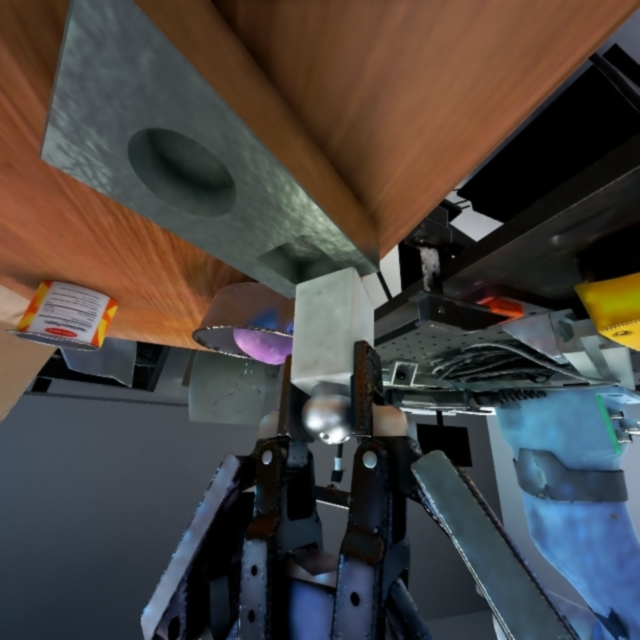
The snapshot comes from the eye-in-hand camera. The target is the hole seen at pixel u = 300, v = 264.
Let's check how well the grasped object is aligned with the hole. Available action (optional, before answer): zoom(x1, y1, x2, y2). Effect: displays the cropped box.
zoom(190, 190, 480, 480)
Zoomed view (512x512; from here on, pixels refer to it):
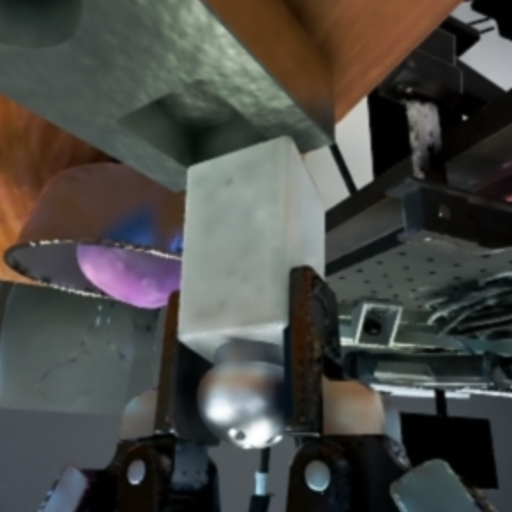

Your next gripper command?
Tilt the grasped object's back end 15° away from the camera, pivoting on its leading end. Turn it 10° counterclockwise, as seen from its back end. Move the grasped object 22.1 mm left and 11.4 mm toward the camera. Then slide it straight in.

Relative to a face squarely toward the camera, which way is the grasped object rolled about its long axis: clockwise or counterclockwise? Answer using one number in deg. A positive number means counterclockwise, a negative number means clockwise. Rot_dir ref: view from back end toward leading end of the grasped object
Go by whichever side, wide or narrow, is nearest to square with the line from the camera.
25

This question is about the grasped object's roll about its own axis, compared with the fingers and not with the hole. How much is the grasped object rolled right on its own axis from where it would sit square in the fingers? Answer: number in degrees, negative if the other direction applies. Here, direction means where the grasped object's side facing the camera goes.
2

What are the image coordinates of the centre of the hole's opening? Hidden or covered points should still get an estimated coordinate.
(194, 132)

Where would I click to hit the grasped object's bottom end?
(258, 186)

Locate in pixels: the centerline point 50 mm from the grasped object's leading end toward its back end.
(253, 327)

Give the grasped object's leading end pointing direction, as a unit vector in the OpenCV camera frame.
[0.07, -0.81, 0.59]

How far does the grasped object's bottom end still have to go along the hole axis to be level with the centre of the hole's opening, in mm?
11.1 mm

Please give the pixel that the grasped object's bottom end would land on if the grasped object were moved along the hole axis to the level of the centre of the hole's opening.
(260, 157)

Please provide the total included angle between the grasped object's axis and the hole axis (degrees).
15°

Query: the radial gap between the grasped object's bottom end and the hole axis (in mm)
24.9 mm
